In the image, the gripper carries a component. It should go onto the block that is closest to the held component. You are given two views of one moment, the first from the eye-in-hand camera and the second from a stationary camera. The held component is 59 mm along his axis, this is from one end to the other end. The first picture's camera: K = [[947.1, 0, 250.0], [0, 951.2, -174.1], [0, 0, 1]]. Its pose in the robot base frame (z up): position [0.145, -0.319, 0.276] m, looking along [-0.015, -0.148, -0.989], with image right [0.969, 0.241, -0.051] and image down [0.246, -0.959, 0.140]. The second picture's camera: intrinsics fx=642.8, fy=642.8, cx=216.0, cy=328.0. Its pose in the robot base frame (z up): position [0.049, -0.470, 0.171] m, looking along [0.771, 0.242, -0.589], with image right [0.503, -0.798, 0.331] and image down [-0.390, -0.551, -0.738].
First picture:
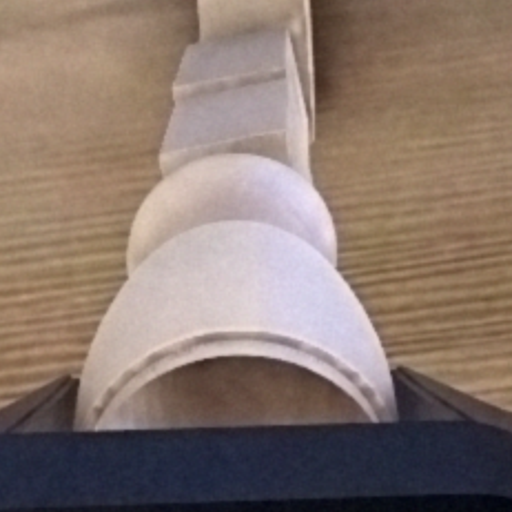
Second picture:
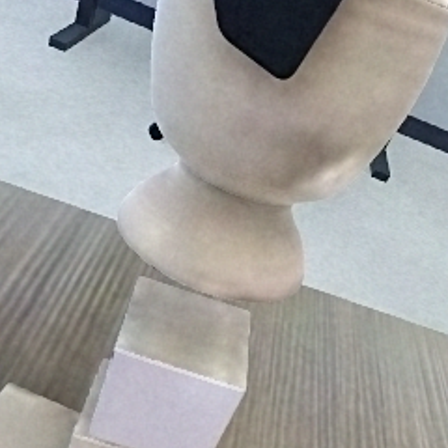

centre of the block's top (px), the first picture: [235, 207]
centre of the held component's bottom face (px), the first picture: [232, 251]
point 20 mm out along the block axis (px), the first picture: [229, 261]
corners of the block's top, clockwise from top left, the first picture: [155, 156], [285, 130], [316, 256], [187, 280]
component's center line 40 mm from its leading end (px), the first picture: [235, 397]
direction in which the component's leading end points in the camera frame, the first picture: [-0.03, -0.12, 0.99]
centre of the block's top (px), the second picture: [190, 326]
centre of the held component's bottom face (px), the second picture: [210, 246]
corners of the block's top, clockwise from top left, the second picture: [139, 271], [253, 310], [248, 389], [114, 346]
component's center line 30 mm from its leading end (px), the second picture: [264, 109]
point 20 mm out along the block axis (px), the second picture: [219, 256]
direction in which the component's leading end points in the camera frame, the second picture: [-0.34, 0.79, 0.52]
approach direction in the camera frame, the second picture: [-0.33, 0.74, 0.59]
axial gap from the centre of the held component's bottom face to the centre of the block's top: 21 mm
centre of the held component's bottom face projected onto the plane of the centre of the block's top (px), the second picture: [181, 320]
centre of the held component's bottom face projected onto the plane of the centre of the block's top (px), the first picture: [239, 195]
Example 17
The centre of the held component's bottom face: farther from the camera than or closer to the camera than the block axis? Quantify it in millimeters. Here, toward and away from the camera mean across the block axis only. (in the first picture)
closer, 3 mm
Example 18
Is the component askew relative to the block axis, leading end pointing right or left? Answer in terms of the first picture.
left
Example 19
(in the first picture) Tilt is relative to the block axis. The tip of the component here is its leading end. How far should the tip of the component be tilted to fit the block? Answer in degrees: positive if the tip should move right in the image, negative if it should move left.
+5°
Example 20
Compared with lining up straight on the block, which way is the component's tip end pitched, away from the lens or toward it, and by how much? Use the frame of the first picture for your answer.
Away from the lens, 2°
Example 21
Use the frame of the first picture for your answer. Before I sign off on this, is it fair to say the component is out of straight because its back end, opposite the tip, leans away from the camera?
No
